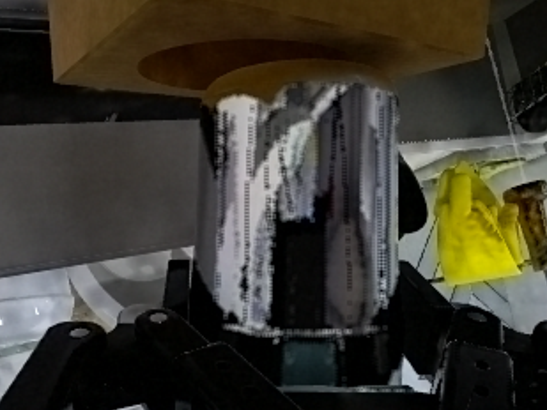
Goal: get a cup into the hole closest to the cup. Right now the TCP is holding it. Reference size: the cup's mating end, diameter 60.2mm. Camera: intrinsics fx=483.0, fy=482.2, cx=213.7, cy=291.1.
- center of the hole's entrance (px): (244, 71)
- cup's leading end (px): (296, 86)
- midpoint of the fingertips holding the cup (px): (281, 277)
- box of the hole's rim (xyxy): [137, 39, 355, 92]
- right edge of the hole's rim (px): (354, 68)
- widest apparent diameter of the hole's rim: 219 px
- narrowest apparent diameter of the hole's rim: 53 px
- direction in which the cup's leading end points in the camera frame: [0.00, -0.99, -0.13]
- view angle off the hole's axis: 77.6°
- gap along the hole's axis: 4.8 mm
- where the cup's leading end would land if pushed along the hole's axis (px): (297, 69)

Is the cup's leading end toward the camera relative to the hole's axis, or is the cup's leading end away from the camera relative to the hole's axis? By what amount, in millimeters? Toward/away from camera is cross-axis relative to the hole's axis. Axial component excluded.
Hard to tell from this view: probably between 8.0 mm toward and 2.0 mm away. I'd look again from closer, or from another side.

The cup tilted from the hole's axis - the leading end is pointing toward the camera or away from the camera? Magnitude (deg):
away, 4.5°

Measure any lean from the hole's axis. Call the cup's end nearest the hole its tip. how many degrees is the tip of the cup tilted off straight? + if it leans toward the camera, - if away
-4.5°

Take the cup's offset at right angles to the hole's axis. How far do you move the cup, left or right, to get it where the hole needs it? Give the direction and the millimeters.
15.6 mm left
